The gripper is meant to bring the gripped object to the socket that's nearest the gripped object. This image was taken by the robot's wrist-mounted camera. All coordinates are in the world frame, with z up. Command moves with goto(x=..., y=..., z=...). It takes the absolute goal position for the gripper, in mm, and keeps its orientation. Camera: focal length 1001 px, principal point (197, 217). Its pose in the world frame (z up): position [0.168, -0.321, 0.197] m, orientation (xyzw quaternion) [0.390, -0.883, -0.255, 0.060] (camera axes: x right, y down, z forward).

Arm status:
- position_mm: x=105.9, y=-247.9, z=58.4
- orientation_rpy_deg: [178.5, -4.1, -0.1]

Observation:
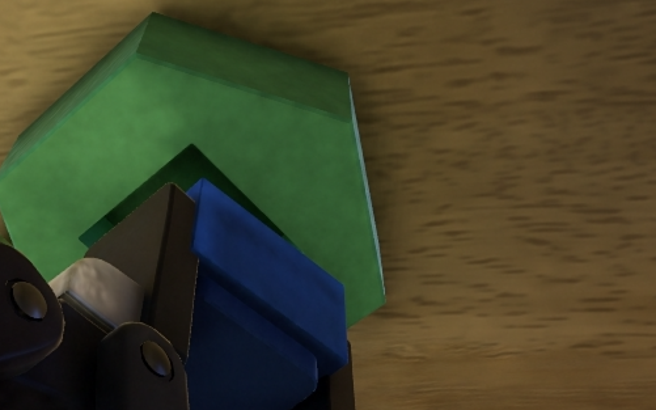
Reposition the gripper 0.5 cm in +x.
goto(x=110.9, y=-247.9, z=58.4)
